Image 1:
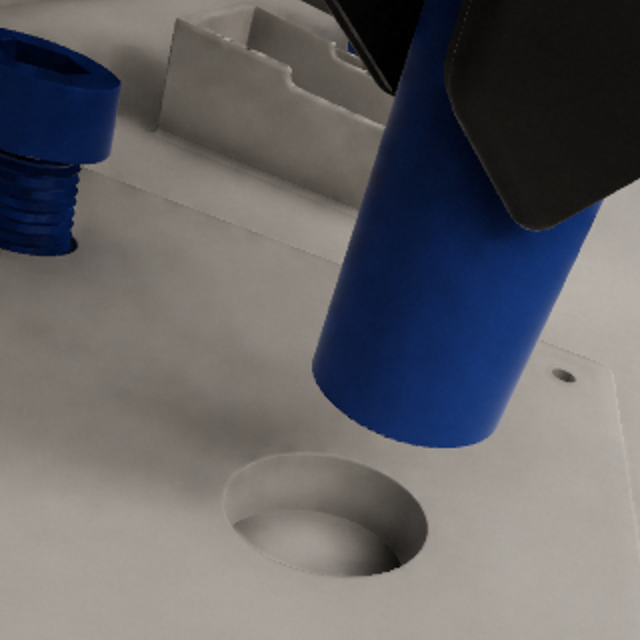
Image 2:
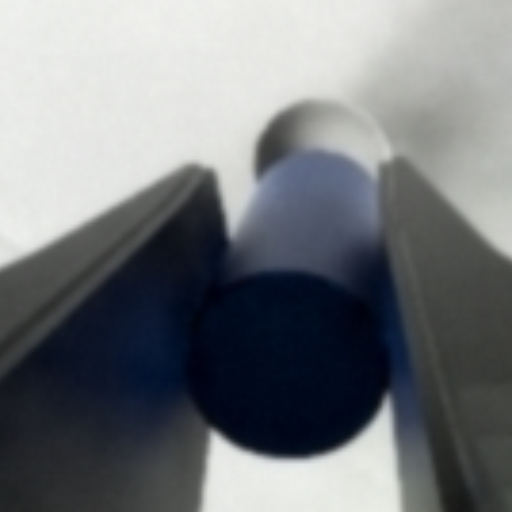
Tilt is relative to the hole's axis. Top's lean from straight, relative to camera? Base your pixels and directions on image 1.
3° toward the camera.

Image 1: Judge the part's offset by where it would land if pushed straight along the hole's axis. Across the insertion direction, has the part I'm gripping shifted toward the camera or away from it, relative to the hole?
It has shifted away from the camera.

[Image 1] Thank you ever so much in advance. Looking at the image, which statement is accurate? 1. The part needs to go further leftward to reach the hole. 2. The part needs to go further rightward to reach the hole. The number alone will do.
1

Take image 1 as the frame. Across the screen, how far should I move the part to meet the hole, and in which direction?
2.8 mm to the left
